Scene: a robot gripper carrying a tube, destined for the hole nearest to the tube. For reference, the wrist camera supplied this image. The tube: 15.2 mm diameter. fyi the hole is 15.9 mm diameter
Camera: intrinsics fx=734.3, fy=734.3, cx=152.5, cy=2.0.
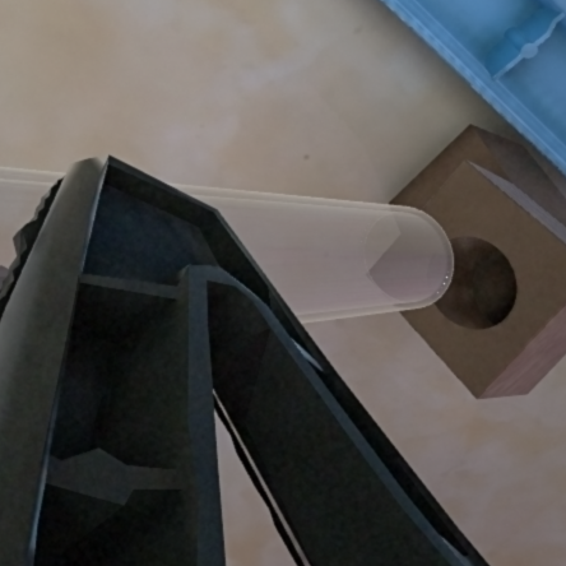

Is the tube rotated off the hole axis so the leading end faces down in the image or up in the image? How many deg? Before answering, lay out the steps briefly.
Leading end at (404, 256)
30 mm back along its center line: (308, 257)
If it were straight, that would be at (307, 233)
The difference has a component of 22.9 px down in the image
At about 8.12 px/mm, that's 22.9 / 8.12 = 2.8 mm
Its tail end leans asin(2.8 / 30) = 5° that way, so its leading end points up in the image
So: 5 deg up

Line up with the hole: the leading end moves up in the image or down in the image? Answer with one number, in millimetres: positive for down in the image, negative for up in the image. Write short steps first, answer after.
Leading end at (404, 256), hole at (470, 281)
Gap along the axis ≈ 28.0 mm
Pushed straight in, it lands at (468, 271)
Its miss has a component of 10.2 px up in the image
Scale that way ≈ 5.74 px/mm
Offset = 10.2 / 5.74 = 1.8 mm
So: 1.8

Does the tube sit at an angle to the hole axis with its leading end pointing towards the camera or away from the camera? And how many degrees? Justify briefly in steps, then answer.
If it were straight, the tube would be seen about 24° from end-on
It's seen about 23° from end-on
Its tail end leans 24 - 23 = 1° towards the camera, so its leading end points away from the camera
So: 1 deg away
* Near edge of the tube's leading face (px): (454, 266)
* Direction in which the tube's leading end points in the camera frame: [0.65, 0.24, 0.72]
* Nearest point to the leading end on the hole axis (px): (405, 268)
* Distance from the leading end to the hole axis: 1.8 mm
